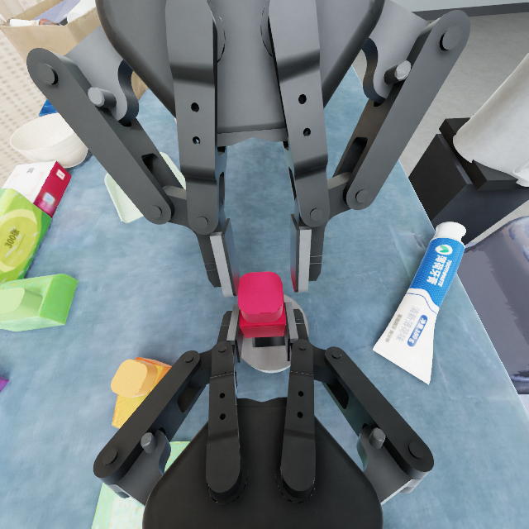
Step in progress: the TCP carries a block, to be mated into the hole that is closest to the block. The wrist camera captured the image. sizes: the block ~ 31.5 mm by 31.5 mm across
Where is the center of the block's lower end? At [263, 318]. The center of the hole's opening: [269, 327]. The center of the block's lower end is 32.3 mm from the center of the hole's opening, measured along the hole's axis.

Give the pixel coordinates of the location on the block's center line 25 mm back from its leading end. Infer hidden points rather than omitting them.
[262, 308]

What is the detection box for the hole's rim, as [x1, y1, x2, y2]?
[251, 309, 289, 347]

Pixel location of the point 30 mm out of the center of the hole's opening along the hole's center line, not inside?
[268, 320]

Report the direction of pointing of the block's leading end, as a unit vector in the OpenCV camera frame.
[0.04, 0.50, 0.87]

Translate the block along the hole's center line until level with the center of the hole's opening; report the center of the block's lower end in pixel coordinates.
[265, 326]

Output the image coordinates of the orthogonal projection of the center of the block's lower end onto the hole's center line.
[268, 319]

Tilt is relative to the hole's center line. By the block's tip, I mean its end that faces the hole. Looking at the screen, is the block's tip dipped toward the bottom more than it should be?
Yes

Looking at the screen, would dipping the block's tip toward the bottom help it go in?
No

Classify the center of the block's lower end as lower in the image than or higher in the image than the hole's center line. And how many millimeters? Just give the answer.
1.2 mm higher
